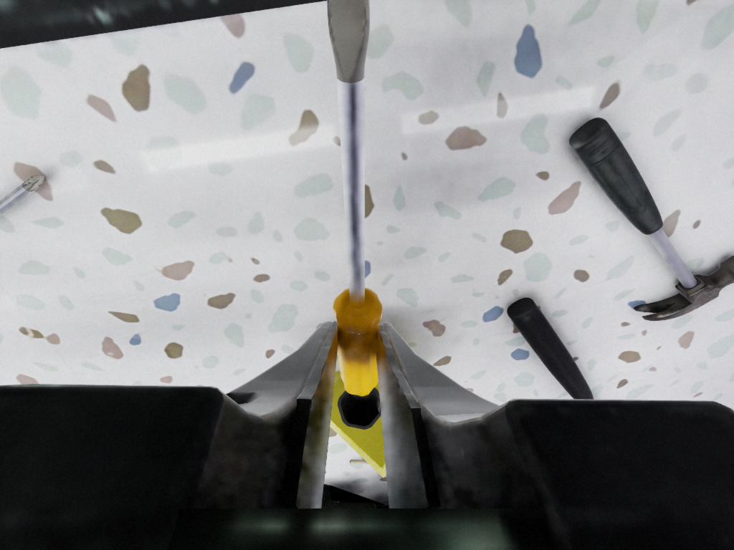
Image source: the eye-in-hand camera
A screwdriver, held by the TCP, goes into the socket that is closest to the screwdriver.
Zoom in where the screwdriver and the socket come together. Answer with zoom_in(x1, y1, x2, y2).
zoom_in(280, 290, 460, 470)
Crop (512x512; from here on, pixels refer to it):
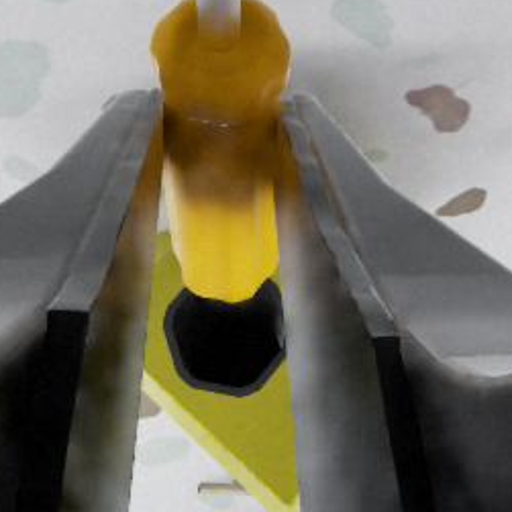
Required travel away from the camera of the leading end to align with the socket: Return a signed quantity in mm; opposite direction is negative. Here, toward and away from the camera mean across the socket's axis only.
-3.0
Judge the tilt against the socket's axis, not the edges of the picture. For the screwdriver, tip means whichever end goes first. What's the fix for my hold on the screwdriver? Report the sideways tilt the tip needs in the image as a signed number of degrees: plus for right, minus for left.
4°
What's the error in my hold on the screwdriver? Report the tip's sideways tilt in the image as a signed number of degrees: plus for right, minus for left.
-4°
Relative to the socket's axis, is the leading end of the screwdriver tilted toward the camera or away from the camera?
toward
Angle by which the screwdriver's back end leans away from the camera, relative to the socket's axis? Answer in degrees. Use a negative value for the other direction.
3
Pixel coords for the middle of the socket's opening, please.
(228, 328)
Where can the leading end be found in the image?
(226, 255)
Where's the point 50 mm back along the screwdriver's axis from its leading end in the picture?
(222, 109)
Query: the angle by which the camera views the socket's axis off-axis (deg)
15°
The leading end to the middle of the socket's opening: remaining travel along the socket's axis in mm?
Can't tell exactly when looking along the axis: probably 19 to 42 mm. A look from the side would settle it.
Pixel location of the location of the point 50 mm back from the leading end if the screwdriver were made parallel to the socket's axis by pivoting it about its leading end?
(199, 134)
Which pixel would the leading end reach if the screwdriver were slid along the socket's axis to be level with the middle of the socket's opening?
(238, 310)
